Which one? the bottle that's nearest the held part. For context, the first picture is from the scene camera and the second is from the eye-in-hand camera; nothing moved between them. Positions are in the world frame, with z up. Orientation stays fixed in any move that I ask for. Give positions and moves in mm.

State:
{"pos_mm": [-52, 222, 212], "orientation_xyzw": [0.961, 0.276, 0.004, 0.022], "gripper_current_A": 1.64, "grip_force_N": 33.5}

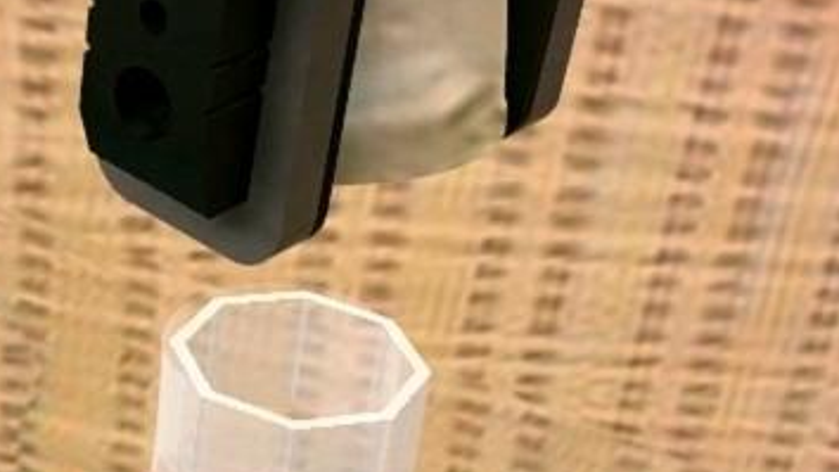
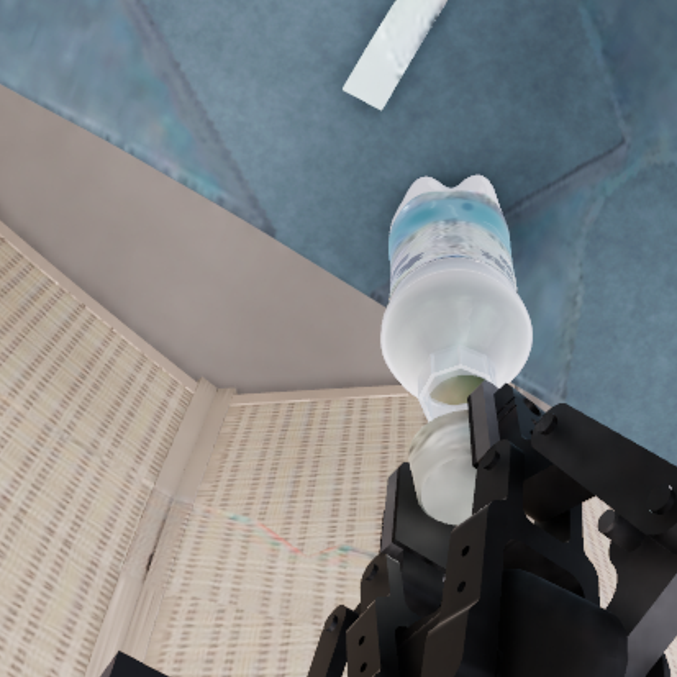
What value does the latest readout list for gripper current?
1.64 A

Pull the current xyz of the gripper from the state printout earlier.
[-52, 222, 212]

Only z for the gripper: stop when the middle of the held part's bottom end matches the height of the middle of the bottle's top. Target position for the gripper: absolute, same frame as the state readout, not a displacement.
[-52, 222, 187]
